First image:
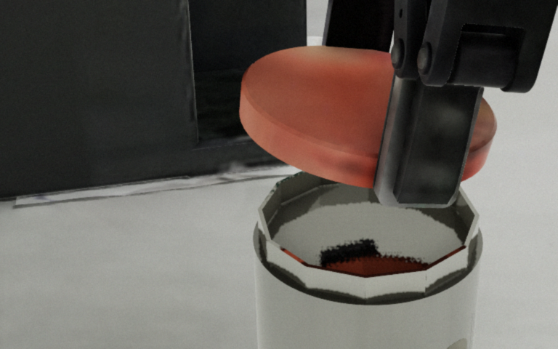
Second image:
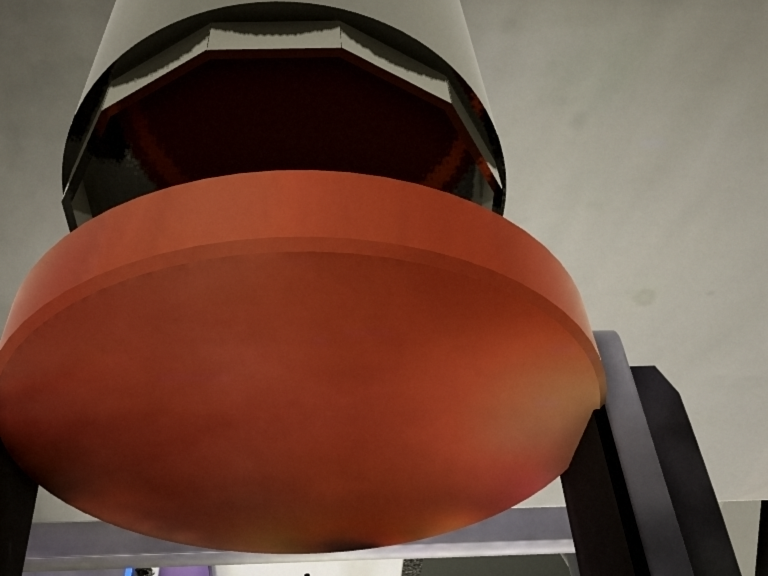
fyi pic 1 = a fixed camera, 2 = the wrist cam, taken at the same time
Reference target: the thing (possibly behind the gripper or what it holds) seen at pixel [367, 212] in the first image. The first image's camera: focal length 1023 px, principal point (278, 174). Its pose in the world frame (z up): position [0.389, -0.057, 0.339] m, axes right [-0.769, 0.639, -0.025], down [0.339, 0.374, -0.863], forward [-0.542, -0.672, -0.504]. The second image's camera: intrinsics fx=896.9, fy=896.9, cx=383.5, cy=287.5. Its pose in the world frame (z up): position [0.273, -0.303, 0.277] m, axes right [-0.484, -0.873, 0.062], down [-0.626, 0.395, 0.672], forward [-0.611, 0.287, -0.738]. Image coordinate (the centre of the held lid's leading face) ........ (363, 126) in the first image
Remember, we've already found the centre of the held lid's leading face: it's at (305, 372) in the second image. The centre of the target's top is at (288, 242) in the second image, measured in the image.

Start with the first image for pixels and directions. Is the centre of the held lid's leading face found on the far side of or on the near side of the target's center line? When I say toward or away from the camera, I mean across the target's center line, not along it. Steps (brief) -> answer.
The first image: leading end at (363, 126), target at (367, 212)
The second image: leading end at (305, 372), target at (288, 242)
Let g be the gap along the axis, d the offset away from the first image's camera, and s the offset to the right in the first image
s ≈ -1.7 mm
In the first image it looks 25.8 mm out along the axis: 0.84 g + 0.54 d = 25.8
In the second image it looks 2.8 mm across the axis (right is positive): 0.98 d - 0.18 s = 2.8
Solving: g = 29.1 mm, d = 2.5 mm
Final answer: far side

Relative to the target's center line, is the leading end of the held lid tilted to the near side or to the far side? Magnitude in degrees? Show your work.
If it were straight, the held lid would be seen about 62° from end-on
It's seen about 65° from end-on
Its rear end leans 65 - 62 = 3° to the far side, so its leading end points to the near side
Final answer: 3 degrees to the near side

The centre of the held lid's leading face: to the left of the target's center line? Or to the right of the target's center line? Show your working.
Leading end at (363, 126), target at (367, 212)
Gap along the axis ≈ 29.0 mm
Pushed straight on, it lands at (362, 207)
Its miss has a component of 5.5 px left
Scale that way ≈ 3.18 px/mm
Offset = 5.5 / 3.18 = 1.7 mm
Final answer: left

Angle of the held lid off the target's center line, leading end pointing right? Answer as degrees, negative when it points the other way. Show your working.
Leading end at (363, 126)
10 mm back along its center line: (369, 96)
If it were straight, that would be at (364, 96)
The difference has a component of 5.5 px right
At about 3.38 px/mm, that's 5.5 / 3.38 = 1.6 mm
Its rear end leans asin(1.6 / 10) = 9° that way, so its leading end points left
Final answer: -9
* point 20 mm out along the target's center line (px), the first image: (368, 156)
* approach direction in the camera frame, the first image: [0.03, 0.86, 0.50]
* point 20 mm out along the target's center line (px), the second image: (286, 331)
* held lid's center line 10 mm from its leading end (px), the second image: (305, 437)
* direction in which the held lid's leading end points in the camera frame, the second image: [-0.05, -0.79, 0.62]
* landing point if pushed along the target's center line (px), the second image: (306, 236)

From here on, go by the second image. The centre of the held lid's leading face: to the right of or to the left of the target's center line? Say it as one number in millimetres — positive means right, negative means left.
2.8

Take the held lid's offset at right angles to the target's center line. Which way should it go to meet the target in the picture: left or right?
Left

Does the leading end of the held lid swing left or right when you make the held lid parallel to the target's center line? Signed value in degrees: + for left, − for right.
0

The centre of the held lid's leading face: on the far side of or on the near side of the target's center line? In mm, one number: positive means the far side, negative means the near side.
-1.2

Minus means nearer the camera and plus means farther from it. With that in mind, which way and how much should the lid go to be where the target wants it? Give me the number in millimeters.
+1.2 mm
